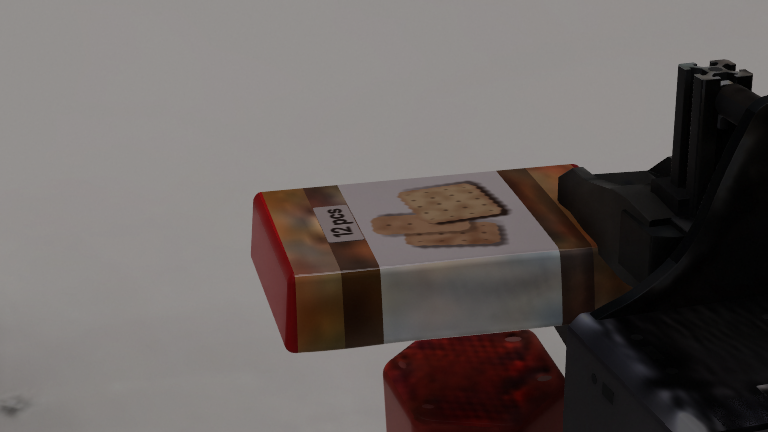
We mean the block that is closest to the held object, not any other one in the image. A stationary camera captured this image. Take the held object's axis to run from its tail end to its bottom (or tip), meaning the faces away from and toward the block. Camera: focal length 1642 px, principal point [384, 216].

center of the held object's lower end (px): [443, 289]
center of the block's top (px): [473, 370]
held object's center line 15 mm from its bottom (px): [444, 223]
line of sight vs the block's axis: 53°
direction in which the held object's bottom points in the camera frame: [0.00, 0.93, 0.37]
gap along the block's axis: 35 mm
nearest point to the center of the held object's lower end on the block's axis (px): [470, 243]
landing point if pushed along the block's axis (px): [448, 418]
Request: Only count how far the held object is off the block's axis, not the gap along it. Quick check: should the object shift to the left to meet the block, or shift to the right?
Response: It should shift to the right.
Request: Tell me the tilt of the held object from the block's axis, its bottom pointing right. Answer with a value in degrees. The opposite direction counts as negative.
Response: -3
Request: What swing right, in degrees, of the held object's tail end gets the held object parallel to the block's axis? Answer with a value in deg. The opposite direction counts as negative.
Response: -3
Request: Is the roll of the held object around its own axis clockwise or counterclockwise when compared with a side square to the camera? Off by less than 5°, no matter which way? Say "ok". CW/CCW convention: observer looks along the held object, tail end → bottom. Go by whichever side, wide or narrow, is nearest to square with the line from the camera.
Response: counterclockwise
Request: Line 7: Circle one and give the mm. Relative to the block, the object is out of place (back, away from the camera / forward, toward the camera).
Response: Forward, toward the camera, 17 mm
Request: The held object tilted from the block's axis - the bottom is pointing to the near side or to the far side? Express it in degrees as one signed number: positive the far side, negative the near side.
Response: -11
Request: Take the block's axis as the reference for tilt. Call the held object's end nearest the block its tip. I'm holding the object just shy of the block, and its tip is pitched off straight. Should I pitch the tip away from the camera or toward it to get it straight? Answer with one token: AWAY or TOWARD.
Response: AWAY
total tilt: 11°
